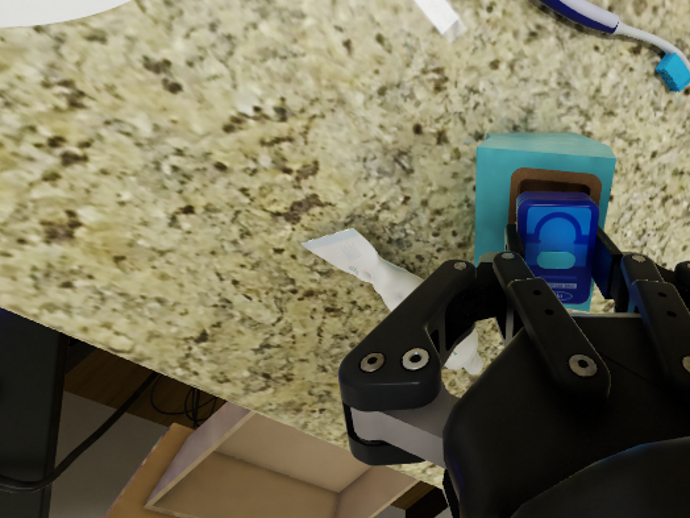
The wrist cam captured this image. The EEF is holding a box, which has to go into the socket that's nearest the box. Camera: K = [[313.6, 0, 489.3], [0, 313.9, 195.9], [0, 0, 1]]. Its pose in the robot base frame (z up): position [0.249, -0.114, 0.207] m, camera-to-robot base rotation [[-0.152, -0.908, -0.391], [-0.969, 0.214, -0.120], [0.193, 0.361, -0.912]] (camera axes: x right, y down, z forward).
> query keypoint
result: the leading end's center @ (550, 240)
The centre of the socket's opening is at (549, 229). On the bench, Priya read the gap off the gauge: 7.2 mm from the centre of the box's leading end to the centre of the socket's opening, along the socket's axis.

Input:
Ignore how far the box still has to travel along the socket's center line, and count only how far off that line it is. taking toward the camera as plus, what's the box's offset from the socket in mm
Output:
-2.8 mm

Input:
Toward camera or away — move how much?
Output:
2.8 mm toward the camera.

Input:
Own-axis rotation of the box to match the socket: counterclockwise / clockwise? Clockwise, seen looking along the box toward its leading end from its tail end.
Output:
clockwise

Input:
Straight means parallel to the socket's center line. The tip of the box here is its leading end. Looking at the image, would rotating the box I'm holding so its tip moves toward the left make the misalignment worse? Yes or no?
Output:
Yes

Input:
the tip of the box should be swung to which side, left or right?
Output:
right

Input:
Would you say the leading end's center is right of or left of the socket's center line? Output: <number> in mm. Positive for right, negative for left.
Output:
+1.0

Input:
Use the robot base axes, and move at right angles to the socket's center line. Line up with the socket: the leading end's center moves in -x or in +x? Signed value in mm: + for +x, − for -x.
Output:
+2.9

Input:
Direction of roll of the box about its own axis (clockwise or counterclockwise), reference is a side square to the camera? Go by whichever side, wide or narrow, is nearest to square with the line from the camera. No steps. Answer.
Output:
clockwise

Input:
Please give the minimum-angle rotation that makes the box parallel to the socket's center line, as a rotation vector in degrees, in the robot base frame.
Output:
[-11, -1, 2]

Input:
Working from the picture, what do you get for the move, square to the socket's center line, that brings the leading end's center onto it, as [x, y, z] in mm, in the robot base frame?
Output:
[2.9, 0.3, -0.4]

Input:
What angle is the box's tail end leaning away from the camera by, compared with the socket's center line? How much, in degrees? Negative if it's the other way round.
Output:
-3

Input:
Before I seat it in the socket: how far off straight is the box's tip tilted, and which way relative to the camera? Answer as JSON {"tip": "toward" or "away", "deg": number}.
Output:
{"tip": "away", "deg": 3}
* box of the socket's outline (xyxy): [512, 177, 593, 278]
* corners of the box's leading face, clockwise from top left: (516, 190), (591, 191), (580, 285), (513, 283)
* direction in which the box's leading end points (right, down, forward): [0.04, -0.29, 0.96]
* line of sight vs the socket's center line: 26°
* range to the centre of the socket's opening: 18.0 cm
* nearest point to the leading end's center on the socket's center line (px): (549, 235)
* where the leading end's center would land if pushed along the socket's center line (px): (550, 234)
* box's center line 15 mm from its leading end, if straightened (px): (548, 254)
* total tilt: 12°
